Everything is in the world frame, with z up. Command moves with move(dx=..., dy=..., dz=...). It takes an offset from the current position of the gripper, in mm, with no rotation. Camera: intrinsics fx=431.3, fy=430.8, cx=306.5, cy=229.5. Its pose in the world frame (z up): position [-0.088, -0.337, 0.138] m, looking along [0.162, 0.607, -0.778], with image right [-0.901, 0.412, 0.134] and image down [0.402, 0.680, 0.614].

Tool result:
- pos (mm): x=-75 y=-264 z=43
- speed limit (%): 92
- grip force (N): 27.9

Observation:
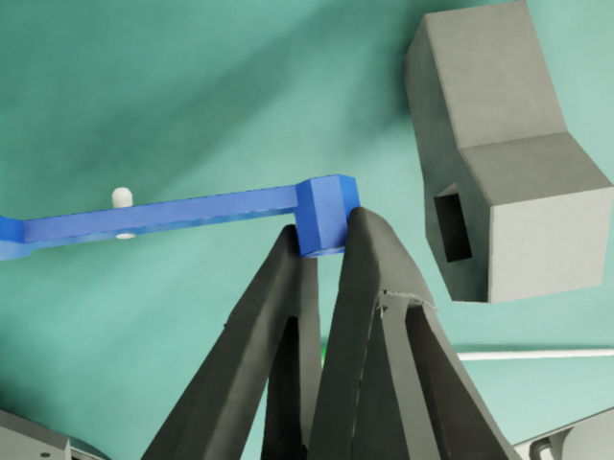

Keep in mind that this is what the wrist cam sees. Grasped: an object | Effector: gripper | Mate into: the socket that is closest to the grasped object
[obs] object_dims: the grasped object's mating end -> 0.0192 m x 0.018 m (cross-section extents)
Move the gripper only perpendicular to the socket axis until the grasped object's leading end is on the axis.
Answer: move(dx=1, dy=4, dz=6)
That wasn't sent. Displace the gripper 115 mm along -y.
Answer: move(dx=0, dy=-115, dz=0)
